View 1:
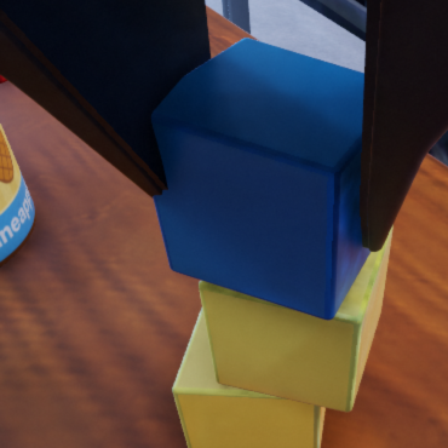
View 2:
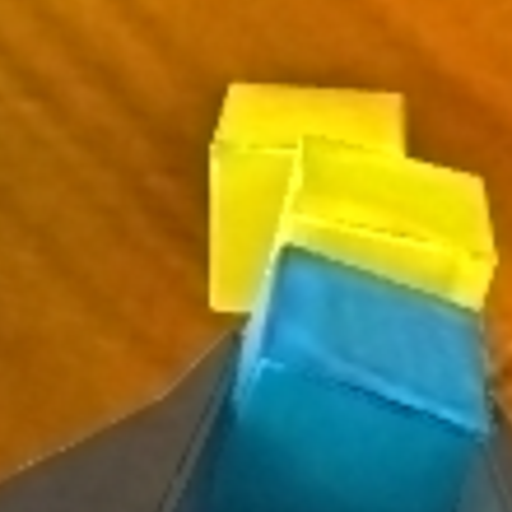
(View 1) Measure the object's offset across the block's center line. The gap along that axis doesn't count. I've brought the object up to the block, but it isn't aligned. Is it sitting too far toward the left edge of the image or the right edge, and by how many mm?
The left edge, 3 mm
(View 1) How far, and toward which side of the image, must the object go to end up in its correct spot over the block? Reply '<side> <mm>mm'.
right 3mm
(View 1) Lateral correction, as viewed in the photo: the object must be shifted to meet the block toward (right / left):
Right
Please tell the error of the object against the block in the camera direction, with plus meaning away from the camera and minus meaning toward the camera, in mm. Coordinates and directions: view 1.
-3 mm
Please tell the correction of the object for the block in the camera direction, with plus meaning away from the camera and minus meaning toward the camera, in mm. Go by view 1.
+3 mm
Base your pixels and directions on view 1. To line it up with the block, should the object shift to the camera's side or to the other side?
the other side
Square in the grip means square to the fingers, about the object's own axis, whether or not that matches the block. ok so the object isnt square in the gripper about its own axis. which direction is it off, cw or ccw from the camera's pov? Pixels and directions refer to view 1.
cw
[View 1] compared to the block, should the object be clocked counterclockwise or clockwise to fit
counterclockwise
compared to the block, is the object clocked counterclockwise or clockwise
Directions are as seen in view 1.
clockwise
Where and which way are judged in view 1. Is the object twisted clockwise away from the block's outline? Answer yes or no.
Yes
